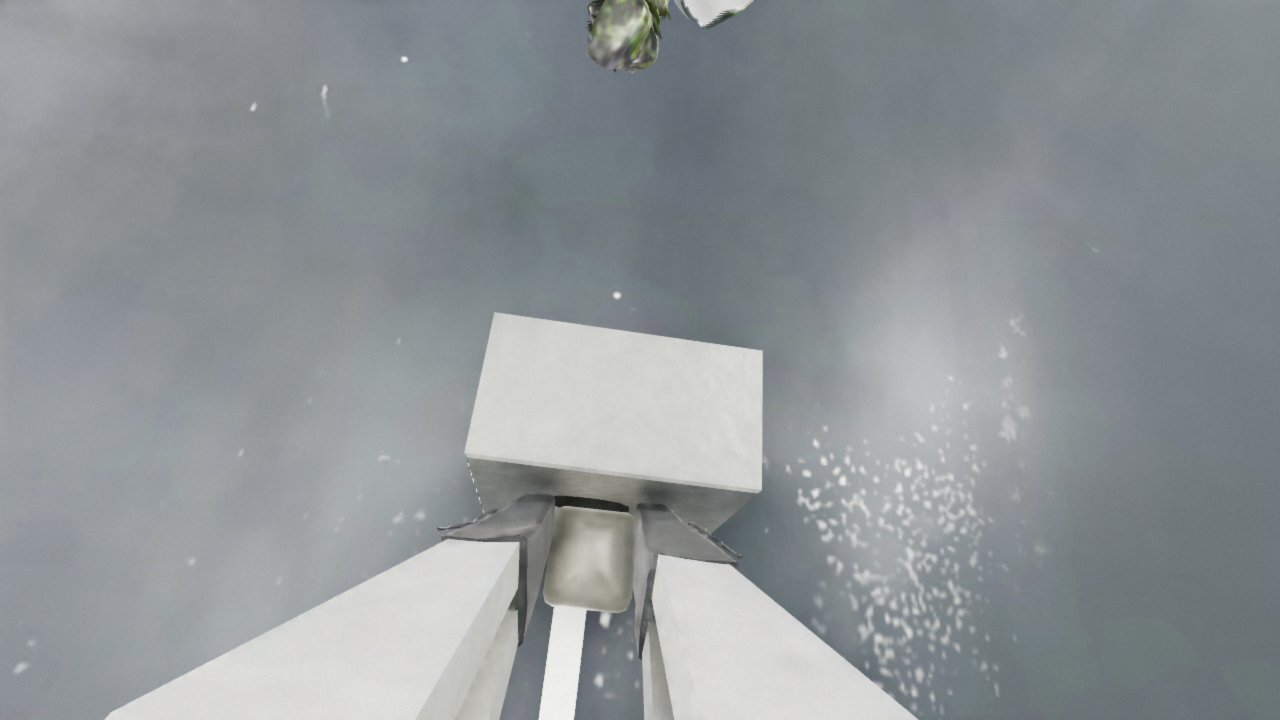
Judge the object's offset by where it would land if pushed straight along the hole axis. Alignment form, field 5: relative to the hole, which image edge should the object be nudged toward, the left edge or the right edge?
Left edge

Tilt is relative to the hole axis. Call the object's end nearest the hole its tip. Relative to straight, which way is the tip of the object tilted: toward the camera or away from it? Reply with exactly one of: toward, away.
away

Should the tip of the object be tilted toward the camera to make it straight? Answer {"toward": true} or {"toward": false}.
{"toward": true}
